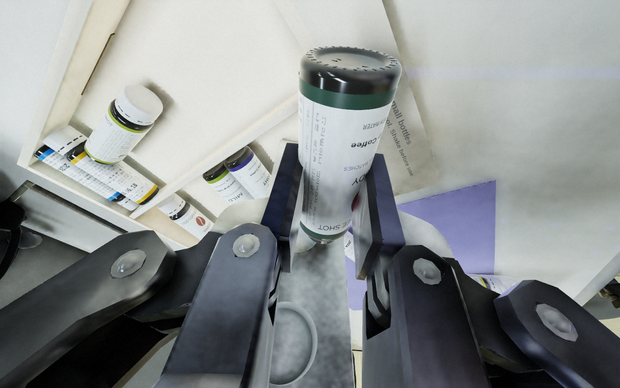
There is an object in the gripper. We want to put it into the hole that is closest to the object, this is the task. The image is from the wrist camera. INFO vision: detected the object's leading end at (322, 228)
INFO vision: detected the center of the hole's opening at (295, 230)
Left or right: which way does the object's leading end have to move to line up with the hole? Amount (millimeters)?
left, 12 mm
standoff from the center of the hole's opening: 7 mm
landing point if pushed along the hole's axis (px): (319, 236)
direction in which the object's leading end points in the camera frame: [-0.05, 0.68, 0.73]
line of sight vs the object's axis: 34°
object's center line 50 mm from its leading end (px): (338, 135)
